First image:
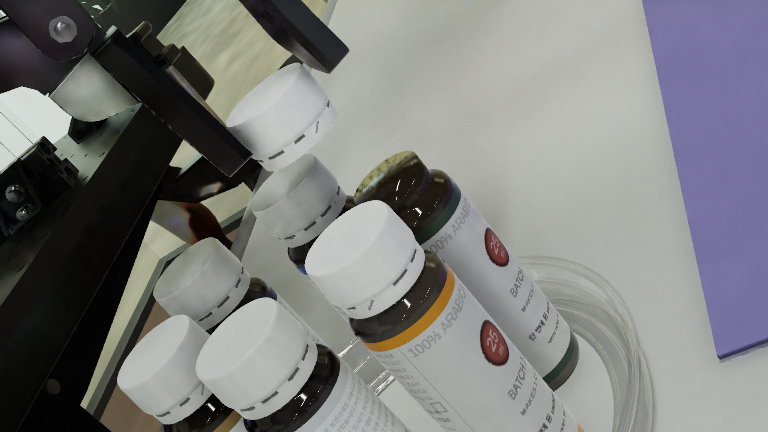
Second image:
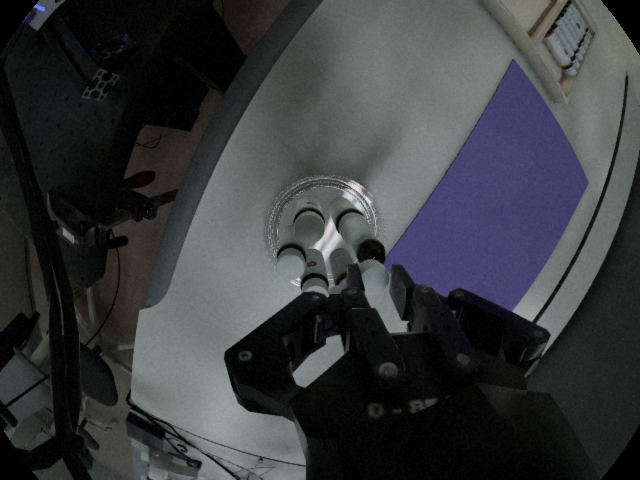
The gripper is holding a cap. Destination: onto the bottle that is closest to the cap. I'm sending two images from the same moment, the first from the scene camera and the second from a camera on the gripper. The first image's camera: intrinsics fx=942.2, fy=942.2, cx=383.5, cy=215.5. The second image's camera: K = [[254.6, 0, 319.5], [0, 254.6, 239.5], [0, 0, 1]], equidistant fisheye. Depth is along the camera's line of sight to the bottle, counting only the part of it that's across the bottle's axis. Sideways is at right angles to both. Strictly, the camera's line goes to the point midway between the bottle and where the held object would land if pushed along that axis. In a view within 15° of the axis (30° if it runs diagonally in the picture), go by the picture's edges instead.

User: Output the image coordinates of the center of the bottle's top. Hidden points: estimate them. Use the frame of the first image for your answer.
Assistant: [384, 177]
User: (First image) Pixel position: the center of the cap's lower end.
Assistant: [301, 139]
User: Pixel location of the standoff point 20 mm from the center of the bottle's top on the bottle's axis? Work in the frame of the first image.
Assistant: [331, 114]
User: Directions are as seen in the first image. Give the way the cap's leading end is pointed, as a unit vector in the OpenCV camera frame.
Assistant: [0.60, 0.71, 0.38]
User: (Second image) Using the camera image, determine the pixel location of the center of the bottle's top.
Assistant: [374, 258]
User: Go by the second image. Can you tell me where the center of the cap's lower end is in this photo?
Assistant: [369, 272]
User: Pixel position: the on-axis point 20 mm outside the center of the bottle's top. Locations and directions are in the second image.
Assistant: [381, 269]
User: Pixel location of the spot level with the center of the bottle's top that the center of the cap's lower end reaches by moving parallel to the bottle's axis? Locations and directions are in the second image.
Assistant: [363, 261]
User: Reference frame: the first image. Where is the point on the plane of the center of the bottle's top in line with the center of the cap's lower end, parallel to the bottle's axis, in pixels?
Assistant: [358, 205]
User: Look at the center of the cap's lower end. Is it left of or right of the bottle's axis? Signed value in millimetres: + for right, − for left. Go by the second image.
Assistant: -8.5
